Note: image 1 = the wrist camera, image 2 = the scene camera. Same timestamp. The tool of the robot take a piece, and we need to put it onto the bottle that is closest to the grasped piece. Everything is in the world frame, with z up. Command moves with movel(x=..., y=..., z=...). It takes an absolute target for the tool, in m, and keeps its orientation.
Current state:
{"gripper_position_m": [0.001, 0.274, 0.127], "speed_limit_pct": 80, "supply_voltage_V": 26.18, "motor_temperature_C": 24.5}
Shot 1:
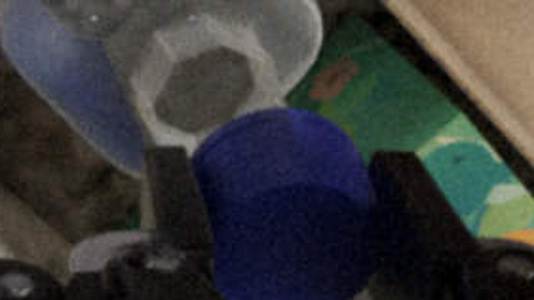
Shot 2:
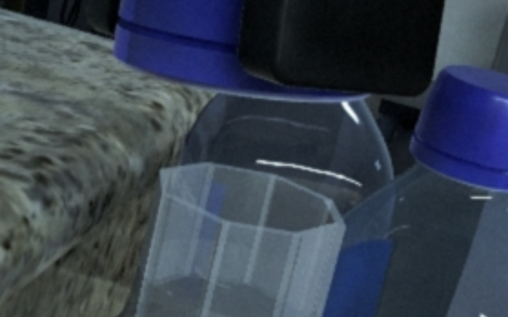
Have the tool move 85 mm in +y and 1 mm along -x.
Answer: movel(x=0.000, y=0.359, z=0.127)

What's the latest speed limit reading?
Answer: 80%
